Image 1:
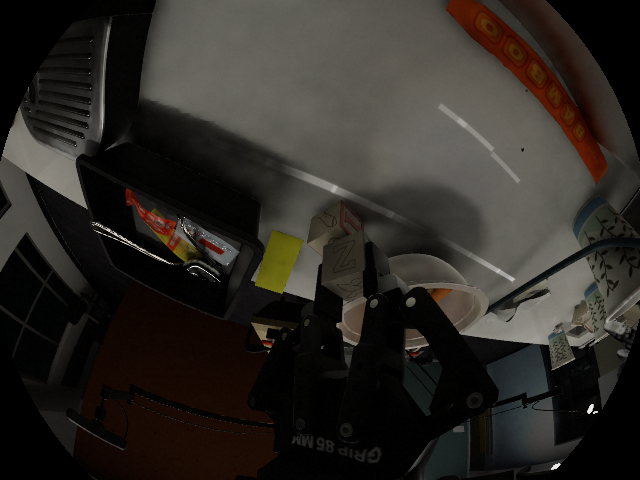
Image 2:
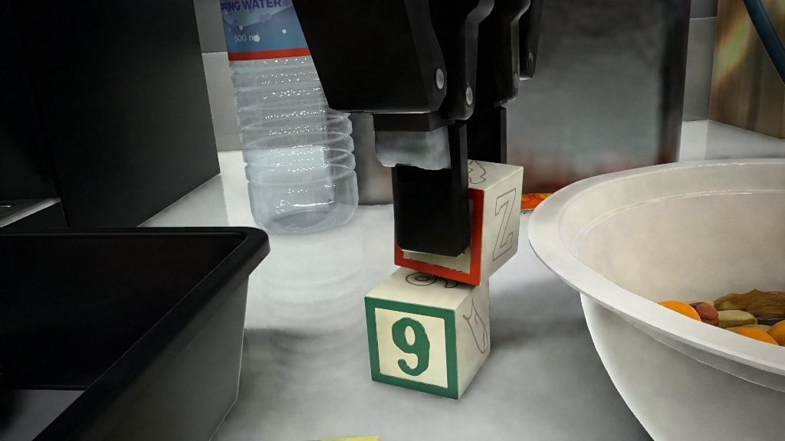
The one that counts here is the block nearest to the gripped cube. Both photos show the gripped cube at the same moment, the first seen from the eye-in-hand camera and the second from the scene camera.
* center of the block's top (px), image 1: [335, 247]
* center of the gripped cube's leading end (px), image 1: [353, 249]
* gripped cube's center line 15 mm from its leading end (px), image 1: [354, 267]
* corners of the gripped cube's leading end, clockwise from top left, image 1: [323, 245], [362, 229], [382, 253], [345, 266]
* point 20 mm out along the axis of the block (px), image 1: [334, 269]
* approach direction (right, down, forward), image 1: [0.10, -0.72, 0.69]
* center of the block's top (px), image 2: [428, 282]
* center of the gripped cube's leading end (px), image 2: [457, 258]
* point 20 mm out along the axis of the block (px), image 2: [424, 222]
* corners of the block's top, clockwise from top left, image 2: [362, 296], [406, 260], [489, 270], [454, 310]
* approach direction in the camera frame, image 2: [0.07, 0.95, 0.29]
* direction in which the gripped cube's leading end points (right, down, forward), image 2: [0.00, 0.94, 0.34]
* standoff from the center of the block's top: 4 mm
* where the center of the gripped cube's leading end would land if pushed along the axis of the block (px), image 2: [457, 271]
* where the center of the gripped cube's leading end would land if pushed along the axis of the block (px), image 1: [353, 244]
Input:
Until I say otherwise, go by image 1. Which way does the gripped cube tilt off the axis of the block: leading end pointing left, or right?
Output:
left
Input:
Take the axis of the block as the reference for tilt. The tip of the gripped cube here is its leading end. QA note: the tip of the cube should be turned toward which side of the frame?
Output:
Right
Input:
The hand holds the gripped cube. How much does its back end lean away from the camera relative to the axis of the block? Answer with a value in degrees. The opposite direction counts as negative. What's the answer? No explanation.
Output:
4
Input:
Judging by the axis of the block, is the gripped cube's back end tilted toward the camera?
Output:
no
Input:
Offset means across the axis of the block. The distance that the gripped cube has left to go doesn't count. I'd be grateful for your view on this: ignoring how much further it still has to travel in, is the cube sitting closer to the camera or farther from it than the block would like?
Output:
closer
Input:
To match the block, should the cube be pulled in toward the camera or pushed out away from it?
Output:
Pushed out
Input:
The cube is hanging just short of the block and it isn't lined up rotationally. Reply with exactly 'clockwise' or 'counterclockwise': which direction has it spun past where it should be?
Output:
clockwise
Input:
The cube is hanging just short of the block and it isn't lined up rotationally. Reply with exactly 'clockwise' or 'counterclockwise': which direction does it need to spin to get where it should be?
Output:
counterclockwise
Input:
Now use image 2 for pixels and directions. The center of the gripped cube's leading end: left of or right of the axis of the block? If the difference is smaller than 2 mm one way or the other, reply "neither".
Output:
right
